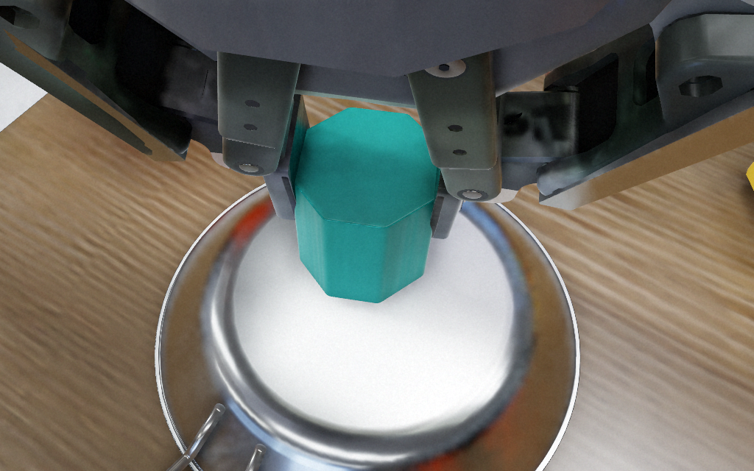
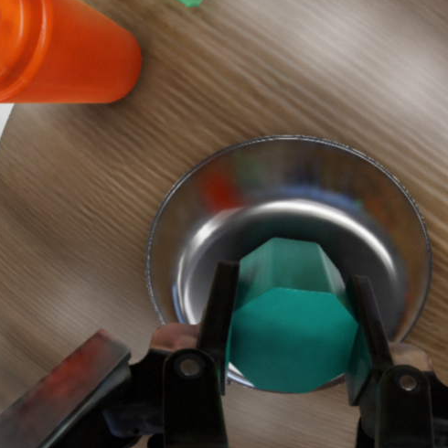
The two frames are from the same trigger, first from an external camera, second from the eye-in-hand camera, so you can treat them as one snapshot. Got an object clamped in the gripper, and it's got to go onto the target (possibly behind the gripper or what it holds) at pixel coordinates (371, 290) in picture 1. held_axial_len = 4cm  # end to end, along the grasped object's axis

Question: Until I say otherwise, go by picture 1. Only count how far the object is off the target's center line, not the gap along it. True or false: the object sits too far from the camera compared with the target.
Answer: True
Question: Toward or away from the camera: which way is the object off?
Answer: Away from the camera
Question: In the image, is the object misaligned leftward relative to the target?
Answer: Yes
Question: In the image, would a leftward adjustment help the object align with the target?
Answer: No
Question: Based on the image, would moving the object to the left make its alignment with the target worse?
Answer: Yes
